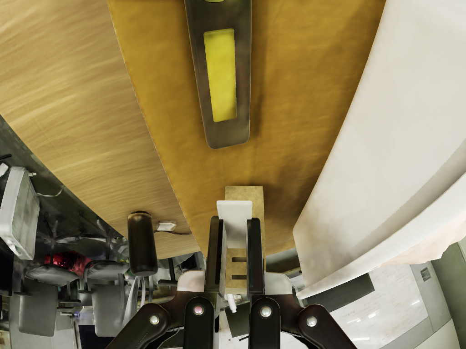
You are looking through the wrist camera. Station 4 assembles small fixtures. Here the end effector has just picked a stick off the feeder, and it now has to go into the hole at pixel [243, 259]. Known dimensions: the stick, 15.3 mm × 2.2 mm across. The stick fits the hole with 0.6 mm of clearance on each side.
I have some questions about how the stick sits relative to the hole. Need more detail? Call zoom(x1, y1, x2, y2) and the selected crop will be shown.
zoom(170, 180, 270, 280)
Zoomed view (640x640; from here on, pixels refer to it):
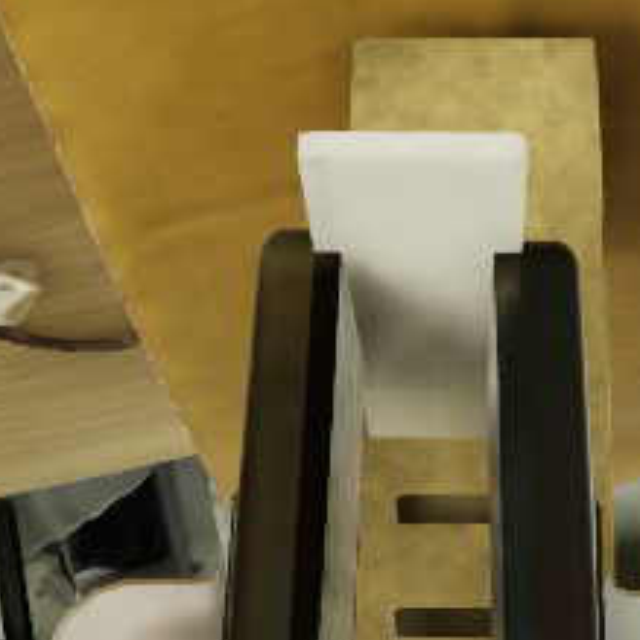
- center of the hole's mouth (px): [470, 509]
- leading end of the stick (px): [430, 432]
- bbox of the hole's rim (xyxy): [394, 494, 545, 524]
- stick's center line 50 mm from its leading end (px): [417, 184]
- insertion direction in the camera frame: [0.03, 0.56, 0.83]
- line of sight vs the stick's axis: 20 degrees
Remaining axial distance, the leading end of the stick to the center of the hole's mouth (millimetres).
Can't tell exactly from nearly end-on: probably 14 to 32 mm. A look from the side would settle it.
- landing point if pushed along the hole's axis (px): [433, 488]
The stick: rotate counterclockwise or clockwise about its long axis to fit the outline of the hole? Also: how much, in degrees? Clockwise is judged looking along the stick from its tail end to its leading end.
0 degrees
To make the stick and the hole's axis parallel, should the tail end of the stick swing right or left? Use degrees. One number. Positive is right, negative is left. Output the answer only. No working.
0
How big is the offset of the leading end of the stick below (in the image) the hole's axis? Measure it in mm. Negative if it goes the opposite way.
-2.5
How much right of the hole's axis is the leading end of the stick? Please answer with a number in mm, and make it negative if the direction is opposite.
-4.0
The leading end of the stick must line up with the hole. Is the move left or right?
right
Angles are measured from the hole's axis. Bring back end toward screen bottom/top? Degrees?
Toward screen bottom, 3°
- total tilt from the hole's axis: 3 degrees
